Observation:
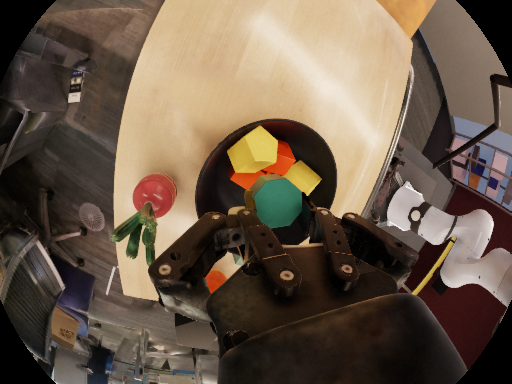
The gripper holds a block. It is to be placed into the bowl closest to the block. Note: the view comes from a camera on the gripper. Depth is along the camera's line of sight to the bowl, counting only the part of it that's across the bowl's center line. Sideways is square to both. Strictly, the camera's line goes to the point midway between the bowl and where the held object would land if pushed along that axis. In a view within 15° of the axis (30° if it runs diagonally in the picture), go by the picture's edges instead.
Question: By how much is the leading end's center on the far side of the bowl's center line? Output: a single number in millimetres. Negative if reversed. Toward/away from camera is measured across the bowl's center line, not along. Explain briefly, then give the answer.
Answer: Leading end at (269, 194), bowl at (275, 198)
Gap along the axis ≈ 21.1 mm
Pushed straight in, it lands at (262, 186)
Its miss has a component of 18.0 px toward the camera
Scale that way ≈ 0.8 px/mm
Offset = 18.0 / 0.8 = 22.5 mm
Answer: -22.5

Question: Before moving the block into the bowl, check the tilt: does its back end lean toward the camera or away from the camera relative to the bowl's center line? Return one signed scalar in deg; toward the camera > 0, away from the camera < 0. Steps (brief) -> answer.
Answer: Leading end at (269, 194)
30 mm back along its center line: (276, 202)
If it were straight, that would be at (282, 209)
The difference has a component of 8.9 px toward the camera
At about 1.0 px/mm, that's 8.9 / 1.0 = 8.9 mm
Its back end leans asin(8.9 / 30) = 17° that way, so its leading end points away from the camera
Answer: 17

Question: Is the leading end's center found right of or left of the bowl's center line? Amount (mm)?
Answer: left, 1.5 mm

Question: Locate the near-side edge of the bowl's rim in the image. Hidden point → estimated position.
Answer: (225, 140)

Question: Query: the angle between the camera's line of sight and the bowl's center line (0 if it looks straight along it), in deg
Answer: 35 degrees
